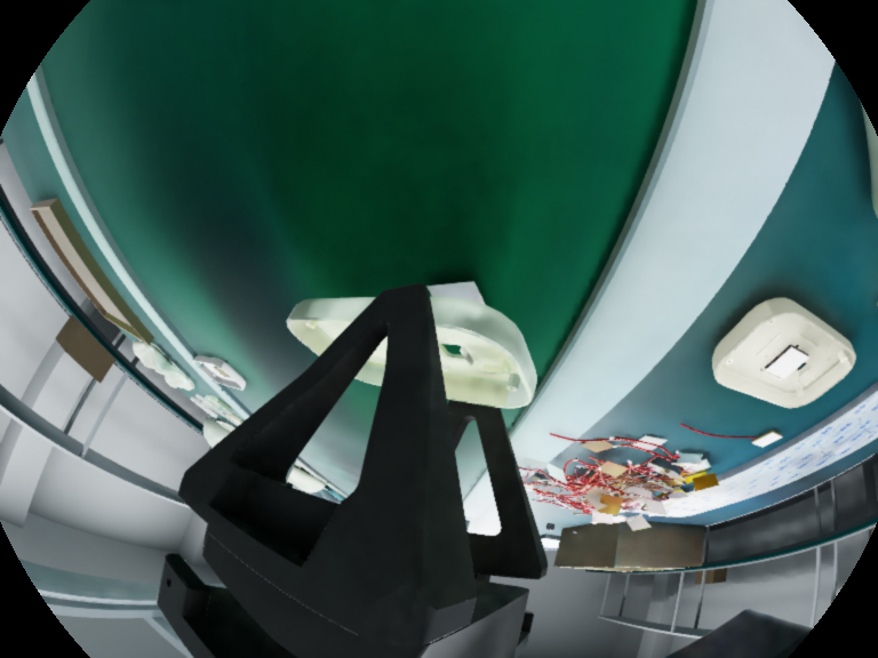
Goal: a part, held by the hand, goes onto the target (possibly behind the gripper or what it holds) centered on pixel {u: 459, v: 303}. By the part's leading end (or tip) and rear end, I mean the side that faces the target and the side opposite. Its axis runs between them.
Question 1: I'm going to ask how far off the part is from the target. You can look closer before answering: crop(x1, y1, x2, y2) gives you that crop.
crop(260, 160, 600, 500)
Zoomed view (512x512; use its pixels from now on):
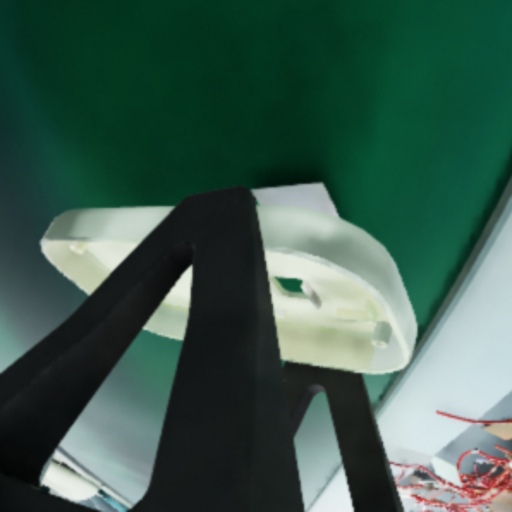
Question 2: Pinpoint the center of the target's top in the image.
(301, 215)
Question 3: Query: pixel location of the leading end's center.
(219, 269)
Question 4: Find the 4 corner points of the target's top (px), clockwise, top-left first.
(250, 190), (323, 180), (349, 240), (281, 244)
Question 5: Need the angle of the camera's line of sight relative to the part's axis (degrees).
67
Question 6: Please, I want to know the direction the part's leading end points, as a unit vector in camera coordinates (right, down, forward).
[0.33, -0.83, 0.46]
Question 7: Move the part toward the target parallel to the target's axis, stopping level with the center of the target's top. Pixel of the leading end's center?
(253, 192)
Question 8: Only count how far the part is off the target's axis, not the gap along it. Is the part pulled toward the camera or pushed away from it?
pulled
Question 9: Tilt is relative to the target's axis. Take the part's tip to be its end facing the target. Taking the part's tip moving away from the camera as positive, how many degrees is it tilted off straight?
-9°
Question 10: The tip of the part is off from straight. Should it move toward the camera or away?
away
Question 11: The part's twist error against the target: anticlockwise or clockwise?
The twist error is clockwise.
